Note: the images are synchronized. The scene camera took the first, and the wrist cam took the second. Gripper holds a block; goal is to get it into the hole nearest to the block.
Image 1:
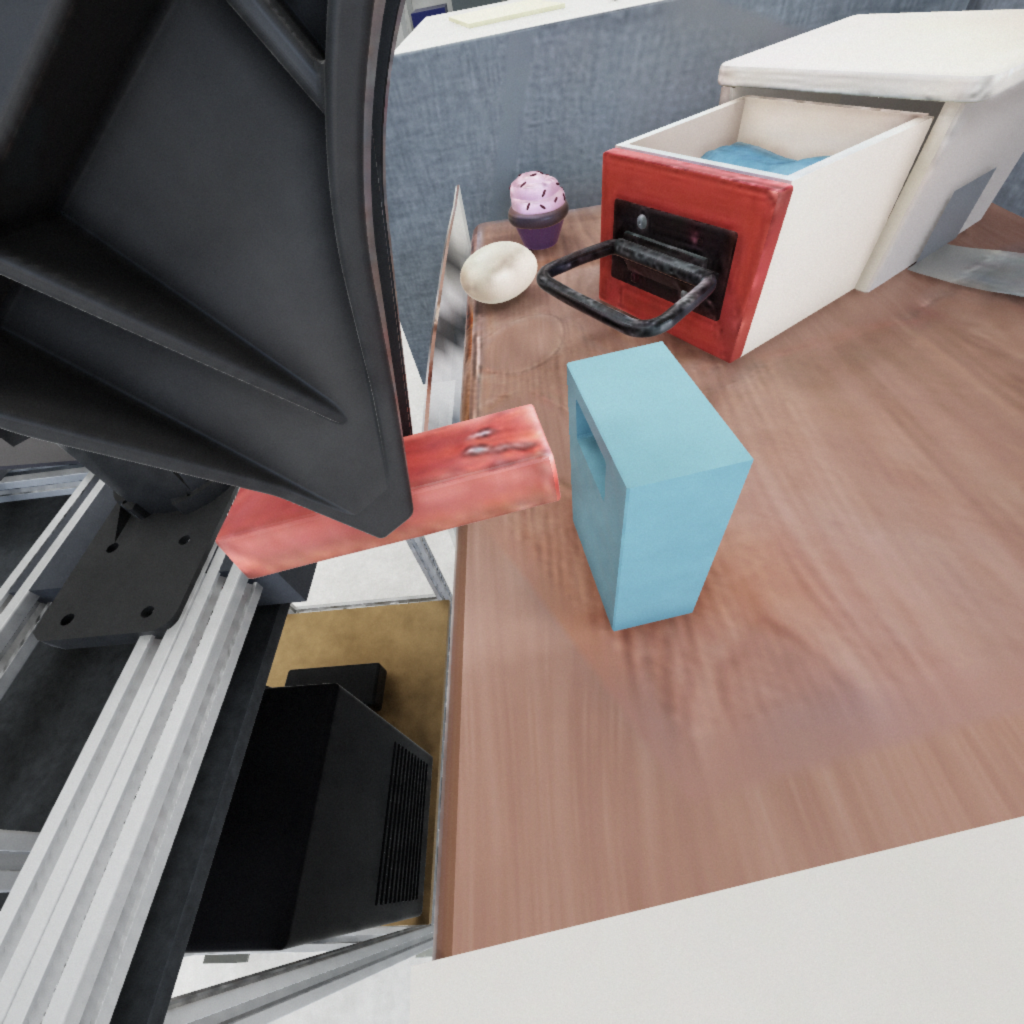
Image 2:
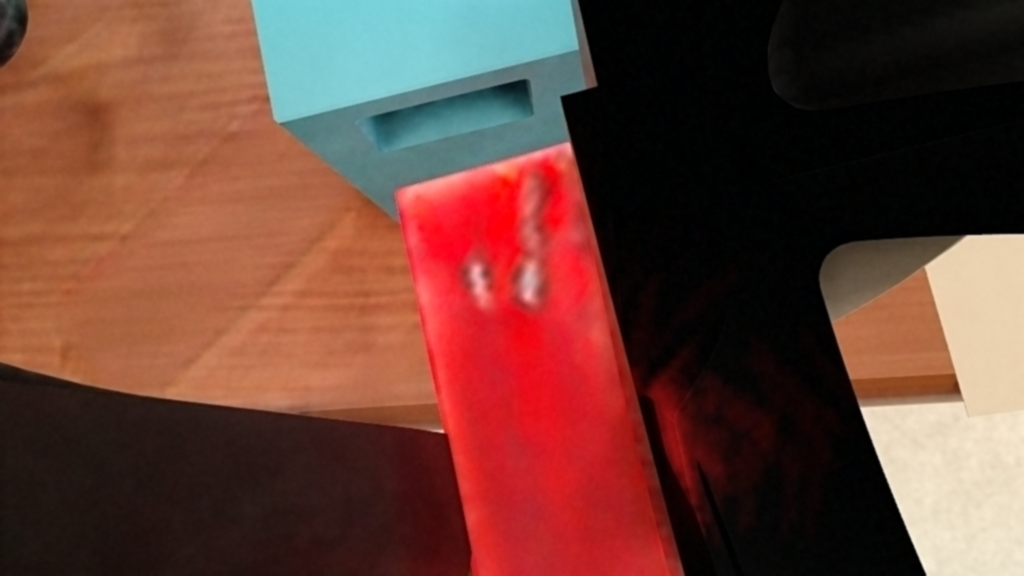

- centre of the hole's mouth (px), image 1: (589, 449)
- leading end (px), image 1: (547, 449)
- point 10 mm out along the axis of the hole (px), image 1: (557, 456)
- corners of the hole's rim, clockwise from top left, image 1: (575, 397), (606, 462), (604, 503), (576, 439)
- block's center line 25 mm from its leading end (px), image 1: (459, 472)
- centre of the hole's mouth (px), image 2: (449, 118)
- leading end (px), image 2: (492, 172)
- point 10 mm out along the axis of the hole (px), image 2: (462, 174)
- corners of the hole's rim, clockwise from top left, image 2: (352, 120), (530, 77), (534, 116), (381, 153)
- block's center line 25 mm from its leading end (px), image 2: (528, 333)
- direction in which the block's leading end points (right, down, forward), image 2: [-0.21, -0.97, 0.07]
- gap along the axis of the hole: 14 mm
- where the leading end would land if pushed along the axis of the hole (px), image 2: (473, 89)
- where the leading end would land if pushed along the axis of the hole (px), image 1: (595, 438)

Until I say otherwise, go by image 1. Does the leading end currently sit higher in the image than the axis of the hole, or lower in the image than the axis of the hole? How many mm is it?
3 mm higher

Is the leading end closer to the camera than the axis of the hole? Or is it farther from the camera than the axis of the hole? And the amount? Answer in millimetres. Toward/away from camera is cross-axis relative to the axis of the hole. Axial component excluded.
10 mm closer

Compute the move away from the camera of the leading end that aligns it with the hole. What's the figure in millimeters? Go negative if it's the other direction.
+10

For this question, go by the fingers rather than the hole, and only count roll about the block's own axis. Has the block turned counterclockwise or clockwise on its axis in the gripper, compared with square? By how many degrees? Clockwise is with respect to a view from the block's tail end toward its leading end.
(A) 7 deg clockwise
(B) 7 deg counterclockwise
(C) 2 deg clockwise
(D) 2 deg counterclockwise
D

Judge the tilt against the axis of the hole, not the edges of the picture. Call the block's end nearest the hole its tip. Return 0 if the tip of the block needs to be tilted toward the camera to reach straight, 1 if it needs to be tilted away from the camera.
1

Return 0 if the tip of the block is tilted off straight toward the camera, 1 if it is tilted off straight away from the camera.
0

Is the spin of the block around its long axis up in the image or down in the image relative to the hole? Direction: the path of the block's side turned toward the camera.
up
